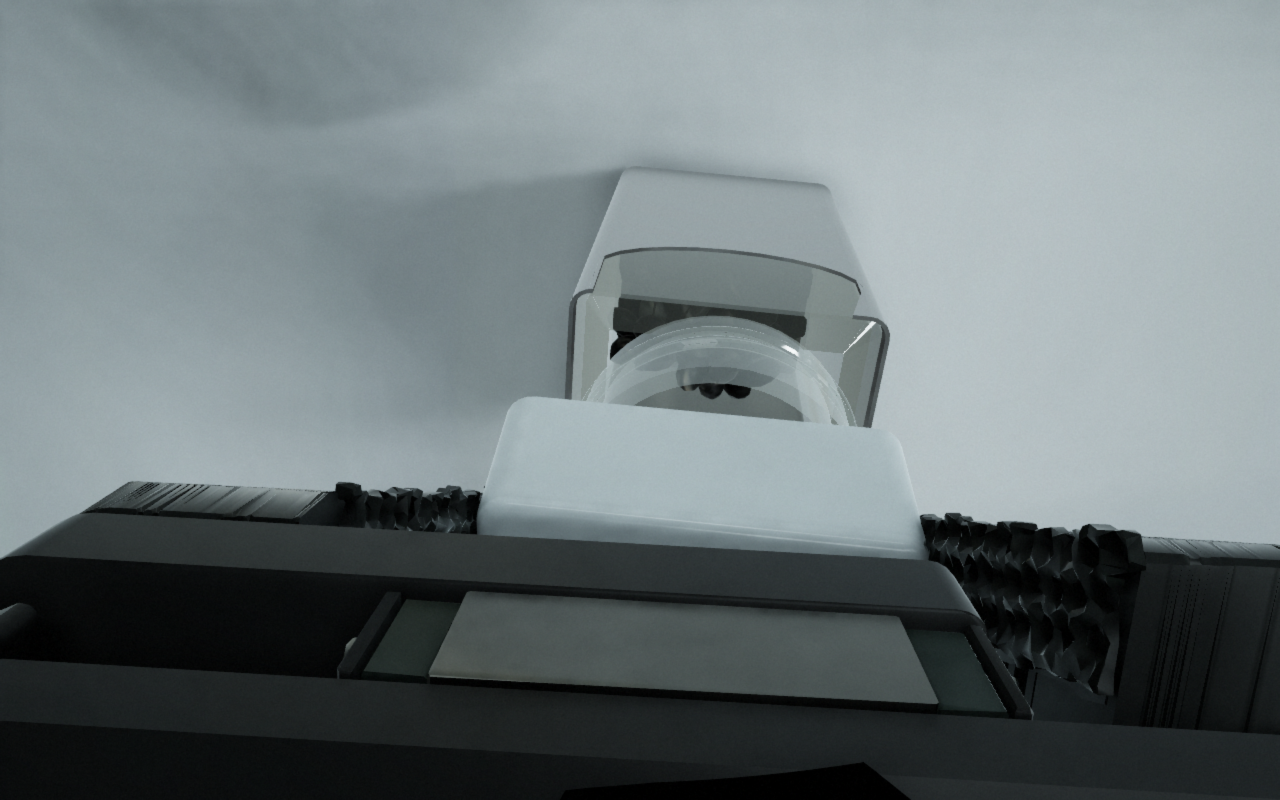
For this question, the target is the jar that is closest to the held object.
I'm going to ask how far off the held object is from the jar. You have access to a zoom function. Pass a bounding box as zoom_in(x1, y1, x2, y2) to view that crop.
zoom_in(420, 210, 1010, 800)
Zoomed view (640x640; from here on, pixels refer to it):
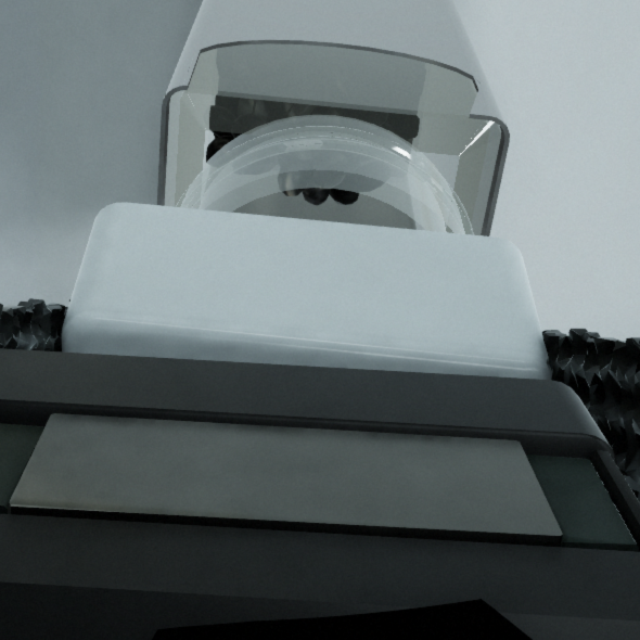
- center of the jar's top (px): (317, 316)
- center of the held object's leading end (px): (289, 375)
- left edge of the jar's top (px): (156, 310)
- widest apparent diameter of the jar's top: 321 px
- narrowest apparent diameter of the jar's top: 268 px
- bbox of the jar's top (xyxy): [159, 173, 477, 441]
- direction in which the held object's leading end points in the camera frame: [0.06, -0.58, 0.81]
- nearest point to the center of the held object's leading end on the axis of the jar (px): (316, 359)
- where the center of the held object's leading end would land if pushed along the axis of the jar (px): (291, 331)
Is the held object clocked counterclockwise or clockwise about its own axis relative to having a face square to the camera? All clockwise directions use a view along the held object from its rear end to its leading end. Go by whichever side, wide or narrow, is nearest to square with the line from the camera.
clockwise
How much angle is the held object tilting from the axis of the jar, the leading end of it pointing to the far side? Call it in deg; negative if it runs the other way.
-9
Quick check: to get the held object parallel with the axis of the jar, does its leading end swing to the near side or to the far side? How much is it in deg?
far side, 9 degrees
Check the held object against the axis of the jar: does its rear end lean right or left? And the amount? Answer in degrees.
right, 1 degree
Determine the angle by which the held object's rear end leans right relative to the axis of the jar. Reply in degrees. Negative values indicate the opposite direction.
+1
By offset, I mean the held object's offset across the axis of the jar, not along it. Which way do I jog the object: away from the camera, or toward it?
toward
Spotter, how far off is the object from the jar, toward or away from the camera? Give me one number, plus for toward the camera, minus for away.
-3 mm
